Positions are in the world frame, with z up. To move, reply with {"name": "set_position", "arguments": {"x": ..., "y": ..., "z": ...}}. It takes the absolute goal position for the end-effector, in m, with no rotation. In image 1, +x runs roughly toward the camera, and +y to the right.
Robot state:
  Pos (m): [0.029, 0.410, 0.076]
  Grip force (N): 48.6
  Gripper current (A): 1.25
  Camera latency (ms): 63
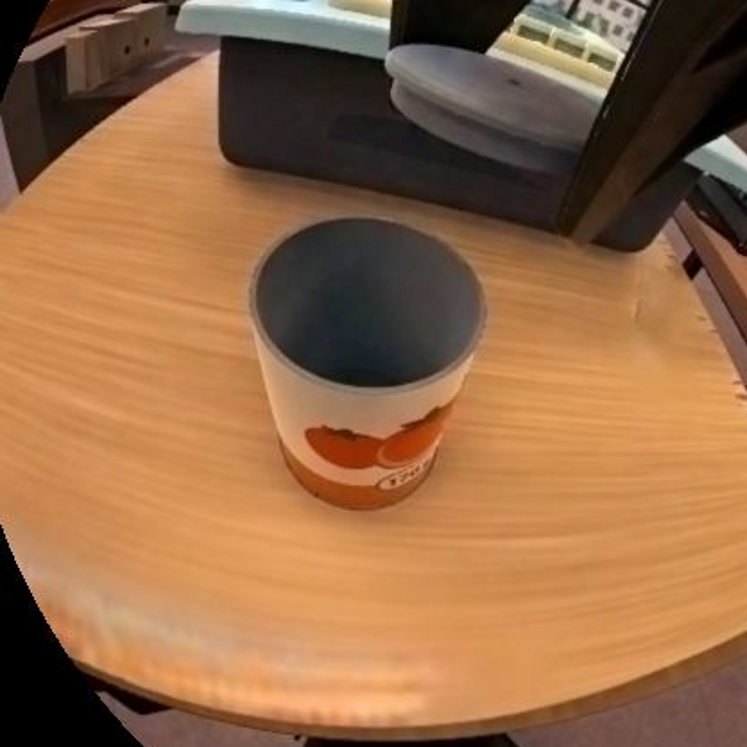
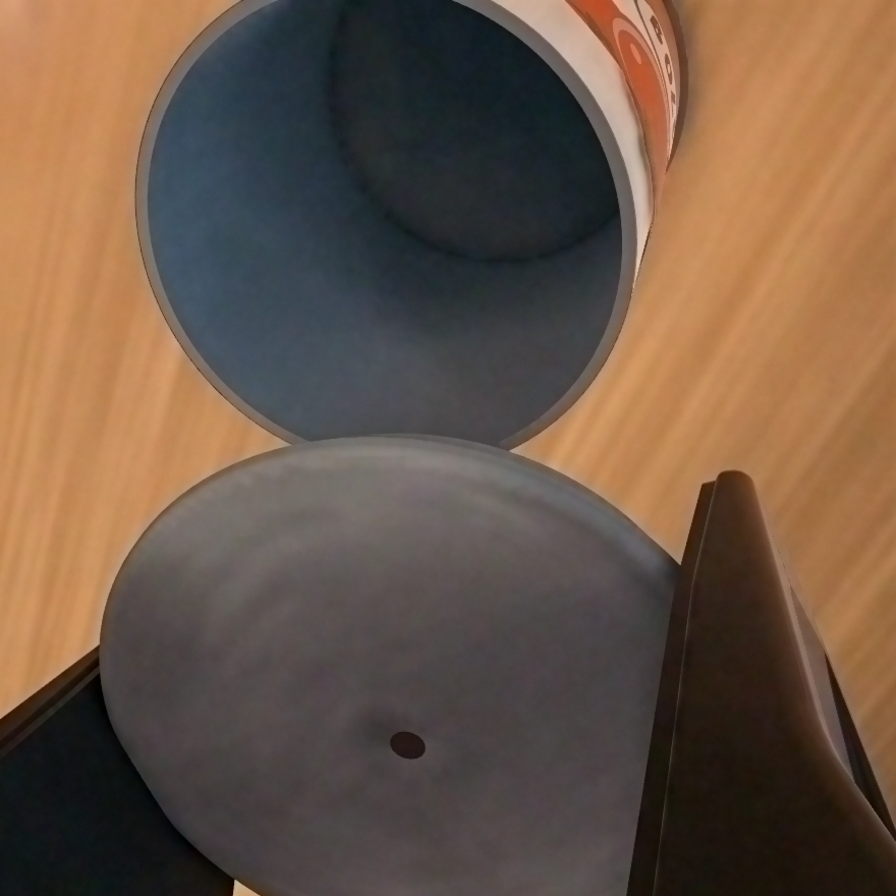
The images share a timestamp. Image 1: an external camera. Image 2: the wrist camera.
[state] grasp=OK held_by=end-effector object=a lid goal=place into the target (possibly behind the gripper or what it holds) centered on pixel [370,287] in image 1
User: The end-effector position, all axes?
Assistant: [0.029, 0.410, 0.076]
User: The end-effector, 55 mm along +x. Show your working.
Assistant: Now at [0.029, 0.410, 0.076]
Move by [0.055, 0.000, 0.000]
x: 0.029 + 0.055 = 0.084
y: 0.410 + 0.000 = 0.410
z: 0.076 + 0.000 = 0.076
Final answer: {"name": "set_position", "arguments": {"x": 0.084, "y": 0.410, "z": 0.076}}
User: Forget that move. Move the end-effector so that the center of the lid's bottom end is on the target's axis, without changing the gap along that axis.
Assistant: {"name": "set_position", "arguments": {"x": 0.049, "y": 0.396, "z": 0.076}}
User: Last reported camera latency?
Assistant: 63 ms
